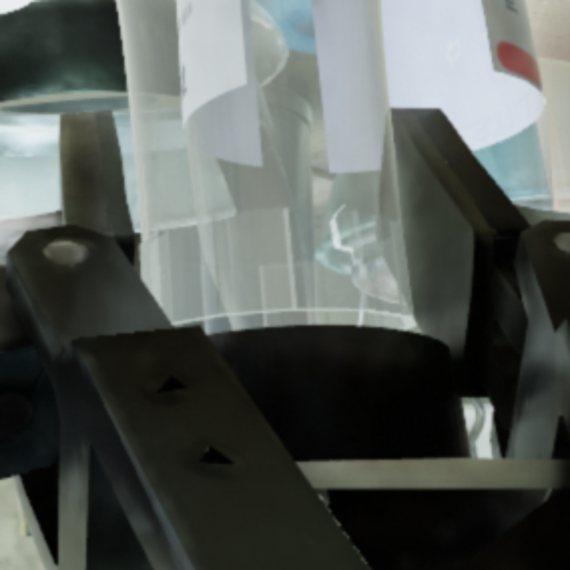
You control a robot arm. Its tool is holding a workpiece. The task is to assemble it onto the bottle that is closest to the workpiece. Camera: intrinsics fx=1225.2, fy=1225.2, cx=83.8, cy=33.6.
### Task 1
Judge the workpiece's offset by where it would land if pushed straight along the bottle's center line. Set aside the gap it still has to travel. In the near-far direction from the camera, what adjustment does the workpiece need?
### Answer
Move it farther from the camera.
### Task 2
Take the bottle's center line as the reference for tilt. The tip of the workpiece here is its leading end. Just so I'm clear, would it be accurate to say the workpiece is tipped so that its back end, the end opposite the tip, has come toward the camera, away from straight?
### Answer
Yes
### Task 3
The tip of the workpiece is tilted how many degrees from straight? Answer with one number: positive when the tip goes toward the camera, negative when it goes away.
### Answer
-5.7°
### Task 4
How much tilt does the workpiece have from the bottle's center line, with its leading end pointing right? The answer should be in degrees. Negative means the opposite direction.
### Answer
-0.8
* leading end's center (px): (279, 368)
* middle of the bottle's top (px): (279, 331)
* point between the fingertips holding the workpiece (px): (244, 174)
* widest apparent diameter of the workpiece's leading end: 339 px
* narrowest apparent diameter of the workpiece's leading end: 76 px
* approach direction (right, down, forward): [-0.03, -0.93, 0.38]
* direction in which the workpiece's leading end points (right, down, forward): [-0.03, -0.88, 0.47]
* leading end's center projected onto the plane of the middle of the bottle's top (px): (275, 318)
